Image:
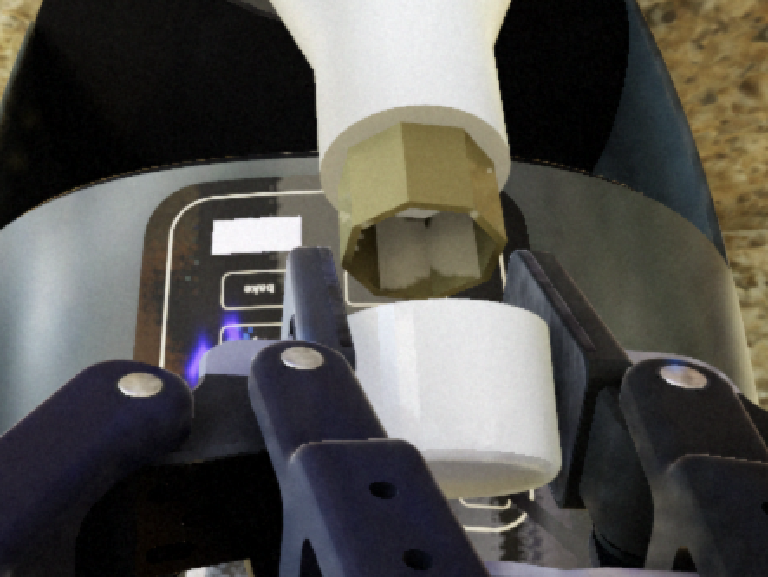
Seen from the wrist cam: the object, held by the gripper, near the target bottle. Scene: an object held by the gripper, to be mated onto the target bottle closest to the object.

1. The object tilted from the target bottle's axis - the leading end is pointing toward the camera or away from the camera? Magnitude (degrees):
15° toward
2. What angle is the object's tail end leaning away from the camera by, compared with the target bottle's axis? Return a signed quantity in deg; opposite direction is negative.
+15
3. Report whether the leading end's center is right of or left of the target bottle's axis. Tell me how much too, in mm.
0.3 mm right
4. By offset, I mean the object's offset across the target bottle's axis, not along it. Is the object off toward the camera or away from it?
toward
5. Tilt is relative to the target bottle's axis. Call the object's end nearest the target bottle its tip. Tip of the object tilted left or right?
Right
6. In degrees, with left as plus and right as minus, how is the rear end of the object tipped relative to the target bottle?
+2°
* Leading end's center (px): (433, 337)
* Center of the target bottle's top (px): (422, 253)
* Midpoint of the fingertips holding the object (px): (412, 302)
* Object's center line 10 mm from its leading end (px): (438, 407)
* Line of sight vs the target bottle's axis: 51°
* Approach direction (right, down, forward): [0.08, -0.75, 0.65]
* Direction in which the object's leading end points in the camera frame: [0.04, -0.90, 0.43]
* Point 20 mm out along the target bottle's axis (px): (434, 363)
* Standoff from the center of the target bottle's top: 17.5 mm
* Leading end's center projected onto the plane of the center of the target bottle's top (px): (423, 242)
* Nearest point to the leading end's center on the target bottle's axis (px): (432, 348)
